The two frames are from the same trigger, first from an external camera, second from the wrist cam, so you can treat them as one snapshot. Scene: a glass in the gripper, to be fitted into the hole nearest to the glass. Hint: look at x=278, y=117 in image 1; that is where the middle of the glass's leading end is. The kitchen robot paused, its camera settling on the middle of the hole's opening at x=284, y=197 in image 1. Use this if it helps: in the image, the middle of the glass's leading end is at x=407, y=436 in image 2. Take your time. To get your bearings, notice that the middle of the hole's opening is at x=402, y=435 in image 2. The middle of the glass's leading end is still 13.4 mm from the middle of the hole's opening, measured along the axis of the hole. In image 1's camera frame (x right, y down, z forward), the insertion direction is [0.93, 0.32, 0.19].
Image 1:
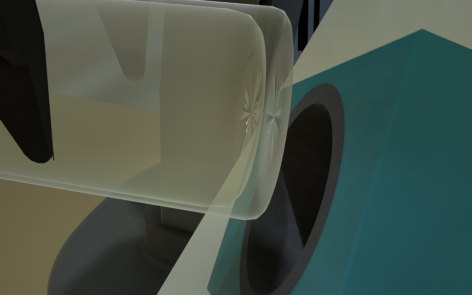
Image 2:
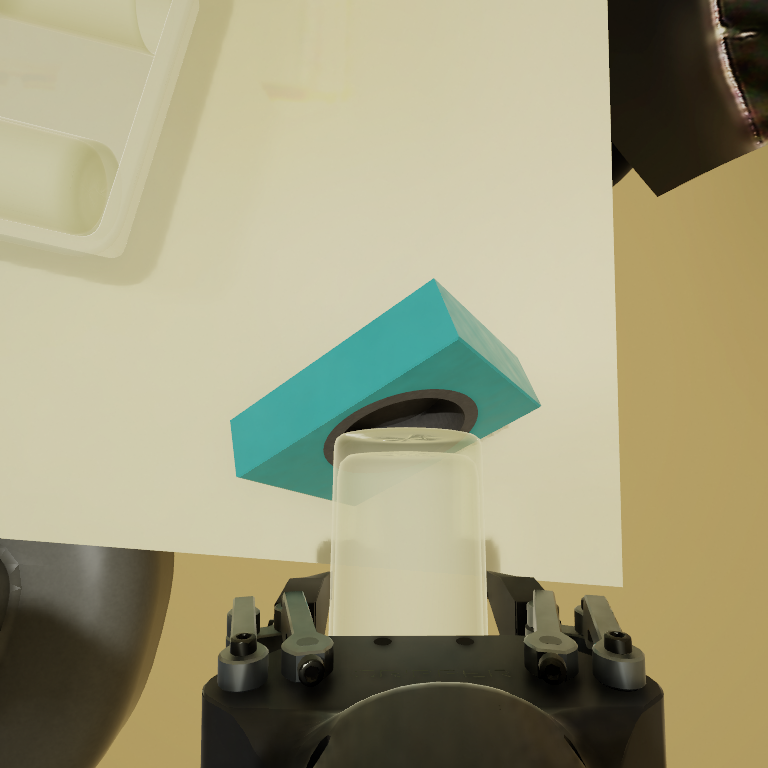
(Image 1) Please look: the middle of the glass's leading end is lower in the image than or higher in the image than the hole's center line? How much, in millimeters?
22.4 mm higher
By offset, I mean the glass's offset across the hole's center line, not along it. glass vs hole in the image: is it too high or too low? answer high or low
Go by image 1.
high
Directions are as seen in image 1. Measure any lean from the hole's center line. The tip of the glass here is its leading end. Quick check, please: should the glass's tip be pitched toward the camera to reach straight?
No
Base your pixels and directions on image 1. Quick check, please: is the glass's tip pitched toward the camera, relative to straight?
Yes
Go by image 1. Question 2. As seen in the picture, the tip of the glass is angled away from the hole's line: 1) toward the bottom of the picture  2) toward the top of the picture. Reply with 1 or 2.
2
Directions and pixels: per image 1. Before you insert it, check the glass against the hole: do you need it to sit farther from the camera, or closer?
Farther
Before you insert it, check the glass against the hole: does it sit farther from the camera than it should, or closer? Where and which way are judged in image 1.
Closer
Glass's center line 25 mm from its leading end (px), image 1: x=196, y=106
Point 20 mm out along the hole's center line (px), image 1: x=226, y=177
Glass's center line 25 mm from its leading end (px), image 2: x=407, y=495
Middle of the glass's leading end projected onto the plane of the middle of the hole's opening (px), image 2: x=399, y=409
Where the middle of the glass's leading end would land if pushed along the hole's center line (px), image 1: x=319, y=131
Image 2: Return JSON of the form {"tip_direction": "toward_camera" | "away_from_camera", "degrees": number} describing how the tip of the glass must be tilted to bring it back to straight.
{"tip_direction": "away_from_camera", "degrees": 19.2}
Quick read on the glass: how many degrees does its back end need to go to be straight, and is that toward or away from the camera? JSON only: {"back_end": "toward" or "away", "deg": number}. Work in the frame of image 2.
{"back_end": "toward", "deg": 19.2}
